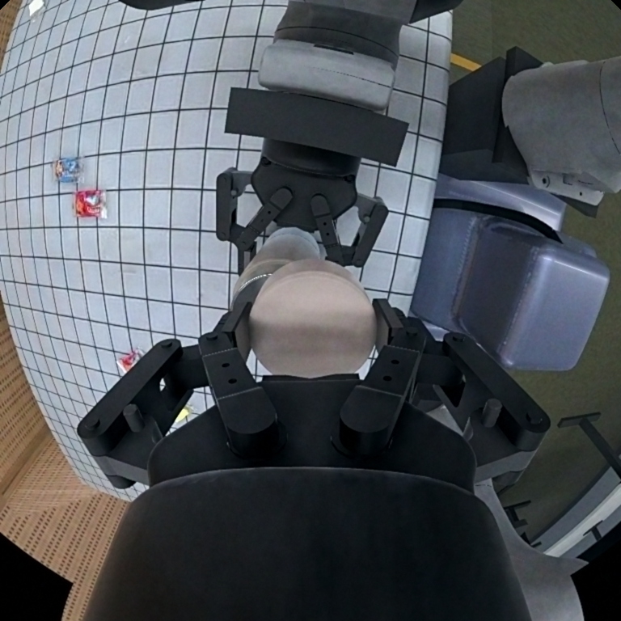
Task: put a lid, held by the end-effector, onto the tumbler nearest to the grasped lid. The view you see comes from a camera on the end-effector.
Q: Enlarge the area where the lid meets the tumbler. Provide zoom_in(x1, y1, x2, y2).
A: zoom_in(130, 150, 420, 440)
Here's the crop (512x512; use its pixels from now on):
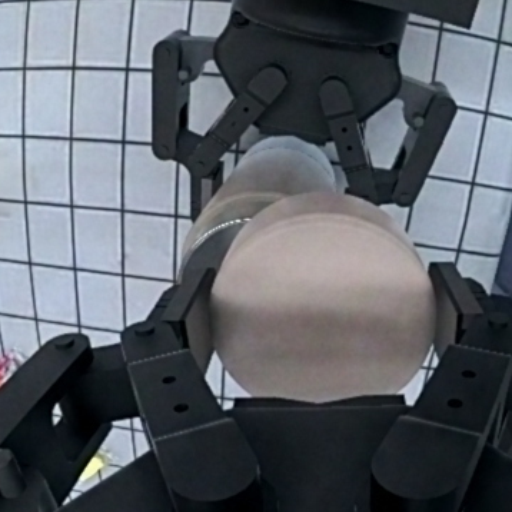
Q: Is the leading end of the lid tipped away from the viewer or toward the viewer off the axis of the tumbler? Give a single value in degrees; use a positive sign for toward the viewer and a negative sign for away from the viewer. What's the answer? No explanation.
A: 0
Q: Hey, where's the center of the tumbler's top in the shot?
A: (257, 297)
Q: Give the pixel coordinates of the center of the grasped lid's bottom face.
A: (322, 290)
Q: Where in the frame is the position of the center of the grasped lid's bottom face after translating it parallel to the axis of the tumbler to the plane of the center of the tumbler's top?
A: (322, 278)
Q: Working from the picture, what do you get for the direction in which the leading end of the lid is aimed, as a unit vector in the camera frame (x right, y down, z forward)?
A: [0.00, -0.40, 0.92]
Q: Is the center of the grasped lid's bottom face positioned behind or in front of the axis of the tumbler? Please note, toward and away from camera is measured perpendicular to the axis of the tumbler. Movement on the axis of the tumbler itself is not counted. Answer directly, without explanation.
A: in front
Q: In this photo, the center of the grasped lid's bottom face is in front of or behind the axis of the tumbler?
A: in front
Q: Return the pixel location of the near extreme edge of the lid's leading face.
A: (336, 191)
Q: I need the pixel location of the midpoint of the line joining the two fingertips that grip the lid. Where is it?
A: (322, 295)
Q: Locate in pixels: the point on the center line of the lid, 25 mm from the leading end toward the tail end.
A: (322, 327)
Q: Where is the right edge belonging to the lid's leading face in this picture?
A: (420, 301)
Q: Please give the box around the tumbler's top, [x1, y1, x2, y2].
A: [175, 217, 340, 367]
